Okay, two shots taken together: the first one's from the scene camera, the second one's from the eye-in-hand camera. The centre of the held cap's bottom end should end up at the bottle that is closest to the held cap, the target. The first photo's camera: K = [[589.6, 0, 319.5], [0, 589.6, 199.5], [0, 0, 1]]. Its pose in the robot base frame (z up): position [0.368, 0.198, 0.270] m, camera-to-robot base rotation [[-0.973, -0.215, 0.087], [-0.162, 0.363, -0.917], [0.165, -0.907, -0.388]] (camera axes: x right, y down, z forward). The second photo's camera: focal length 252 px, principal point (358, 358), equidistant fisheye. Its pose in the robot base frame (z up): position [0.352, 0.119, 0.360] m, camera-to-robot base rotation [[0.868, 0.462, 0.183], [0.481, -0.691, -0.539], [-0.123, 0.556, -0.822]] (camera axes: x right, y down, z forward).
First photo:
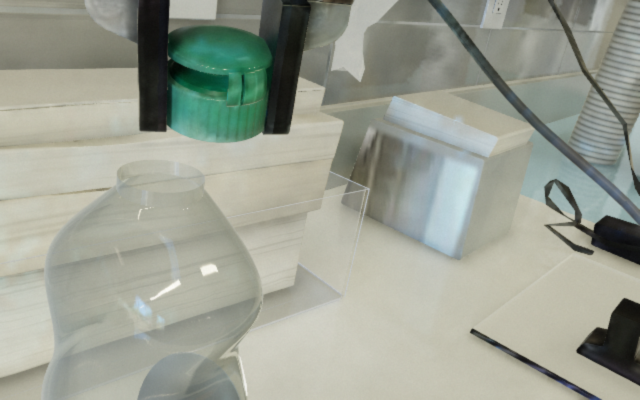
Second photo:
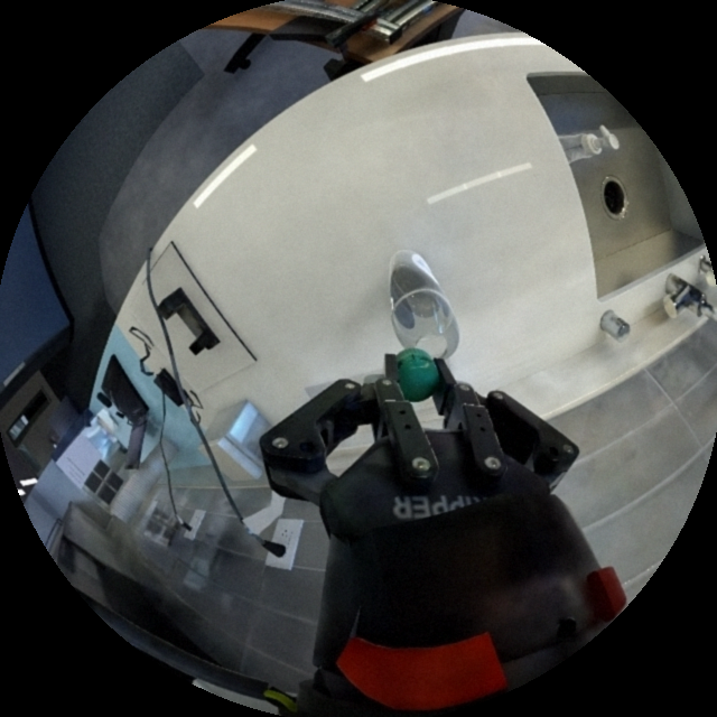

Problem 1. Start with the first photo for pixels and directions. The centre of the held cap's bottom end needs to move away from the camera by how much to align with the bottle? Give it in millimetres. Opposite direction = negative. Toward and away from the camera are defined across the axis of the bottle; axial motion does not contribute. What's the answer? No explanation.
-8.9
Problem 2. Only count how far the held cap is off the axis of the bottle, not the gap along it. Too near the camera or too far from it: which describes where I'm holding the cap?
Too far from it.
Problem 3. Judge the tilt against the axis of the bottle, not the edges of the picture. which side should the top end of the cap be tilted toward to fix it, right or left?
right
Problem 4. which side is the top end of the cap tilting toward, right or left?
left
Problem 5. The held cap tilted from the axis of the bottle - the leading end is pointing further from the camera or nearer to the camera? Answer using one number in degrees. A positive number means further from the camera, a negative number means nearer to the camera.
13
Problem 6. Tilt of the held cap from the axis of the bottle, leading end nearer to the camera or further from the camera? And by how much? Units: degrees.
13 degrees further
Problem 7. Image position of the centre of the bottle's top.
(160, 189)
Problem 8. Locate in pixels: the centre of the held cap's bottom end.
(214, 114)
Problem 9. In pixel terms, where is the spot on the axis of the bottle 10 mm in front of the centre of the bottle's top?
(163, 155)
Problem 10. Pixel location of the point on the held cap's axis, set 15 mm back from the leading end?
(218, 65)
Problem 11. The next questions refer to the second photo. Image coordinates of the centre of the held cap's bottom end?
(412, 368)
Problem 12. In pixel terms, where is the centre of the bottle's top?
(430, 346)
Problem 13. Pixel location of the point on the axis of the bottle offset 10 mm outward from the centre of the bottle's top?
(432, 353)
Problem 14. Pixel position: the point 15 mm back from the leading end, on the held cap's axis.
(415, 378)
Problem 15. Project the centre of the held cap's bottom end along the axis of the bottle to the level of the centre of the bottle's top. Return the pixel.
(410, 352)
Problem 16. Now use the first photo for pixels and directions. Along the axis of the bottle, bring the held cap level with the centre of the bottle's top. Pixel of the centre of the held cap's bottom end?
(208, 181)
